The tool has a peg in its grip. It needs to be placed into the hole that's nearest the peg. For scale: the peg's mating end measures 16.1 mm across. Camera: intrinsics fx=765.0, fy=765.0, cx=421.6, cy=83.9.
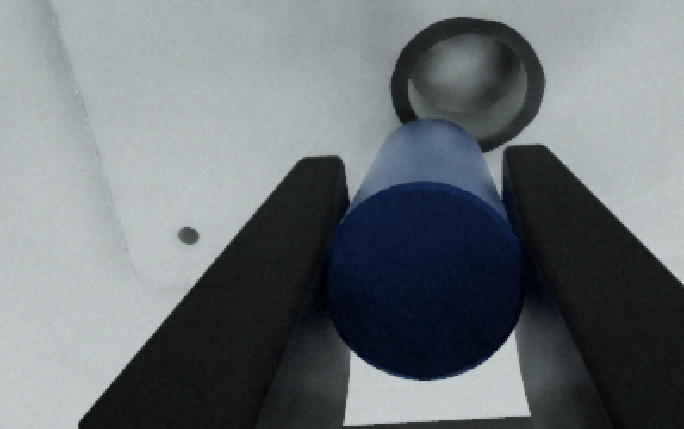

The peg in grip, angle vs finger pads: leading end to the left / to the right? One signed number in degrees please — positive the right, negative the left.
1
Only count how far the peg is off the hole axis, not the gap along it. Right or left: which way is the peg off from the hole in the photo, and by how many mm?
Left, 6.5 mm
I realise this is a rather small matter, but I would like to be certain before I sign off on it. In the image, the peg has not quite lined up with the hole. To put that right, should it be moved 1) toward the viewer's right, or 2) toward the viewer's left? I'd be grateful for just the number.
1
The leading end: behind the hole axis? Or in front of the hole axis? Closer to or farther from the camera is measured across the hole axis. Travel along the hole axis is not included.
Behind
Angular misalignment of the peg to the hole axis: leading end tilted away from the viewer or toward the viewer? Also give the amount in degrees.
Away, 25°
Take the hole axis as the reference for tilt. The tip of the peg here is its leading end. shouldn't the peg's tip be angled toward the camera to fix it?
yes
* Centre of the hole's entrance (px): (468, 89)
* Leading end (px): (430, 173)
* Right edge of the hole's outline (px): (528, 83)
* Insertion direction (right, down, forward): [-0.02, -0.47, 0.88]
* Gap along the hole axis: 4.7 mm
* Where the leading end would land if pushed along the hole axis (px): (429, 155)
